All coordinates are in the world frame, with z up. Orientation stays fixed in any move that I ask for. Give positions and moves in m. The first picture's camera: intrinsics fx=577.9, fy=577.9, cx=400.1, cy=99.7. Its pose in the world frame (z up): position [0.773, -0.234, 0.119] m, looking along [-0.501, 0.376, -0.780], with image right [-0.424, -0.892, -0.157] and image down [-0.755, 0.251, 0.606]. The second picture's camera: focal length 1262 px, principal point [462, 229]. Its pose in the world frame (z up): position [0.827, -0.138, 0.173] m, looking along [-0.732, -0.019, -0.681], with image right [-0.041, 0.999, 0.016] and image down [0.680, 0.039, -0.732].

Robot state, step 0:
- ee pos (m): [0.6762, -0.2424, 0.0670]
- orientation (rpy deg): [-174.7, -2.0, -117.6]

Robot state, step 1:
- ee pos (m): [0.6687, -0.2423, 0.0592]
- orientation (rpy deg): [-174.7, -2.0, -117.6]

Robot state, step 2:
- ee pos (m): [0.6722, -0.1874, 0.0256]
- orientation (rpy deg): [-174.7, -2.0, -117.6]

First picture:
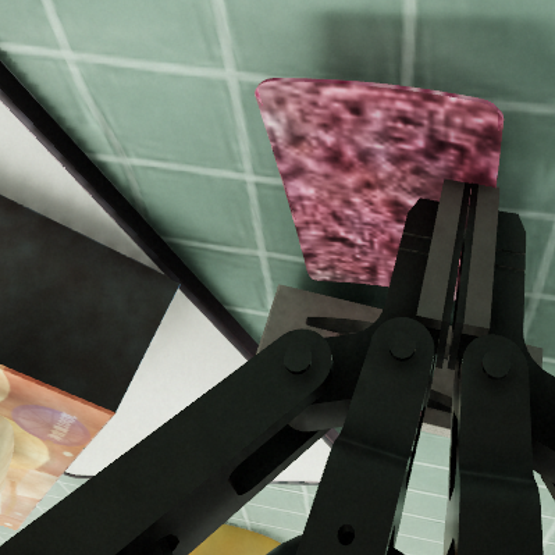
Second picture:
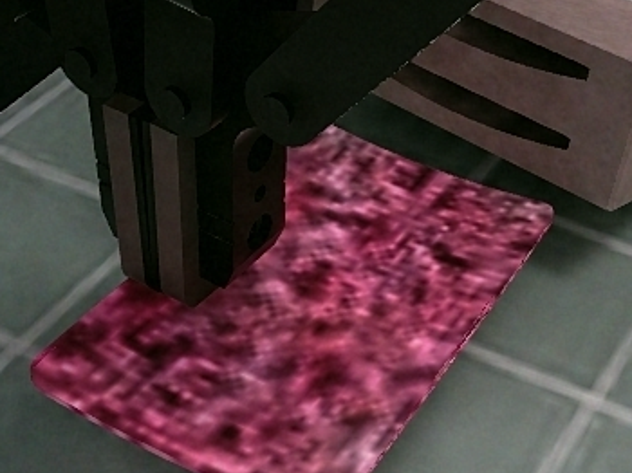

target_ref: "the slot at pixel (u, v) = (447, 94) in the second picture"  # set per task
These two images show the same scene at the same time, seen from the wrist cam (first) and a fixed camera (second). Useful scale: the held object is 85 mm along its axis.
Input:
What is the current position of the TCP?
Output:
[0.6722, -0.1874, 0.0256]
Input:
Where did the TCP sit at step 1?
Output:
[0.6687, -0.2423, 0.0592]
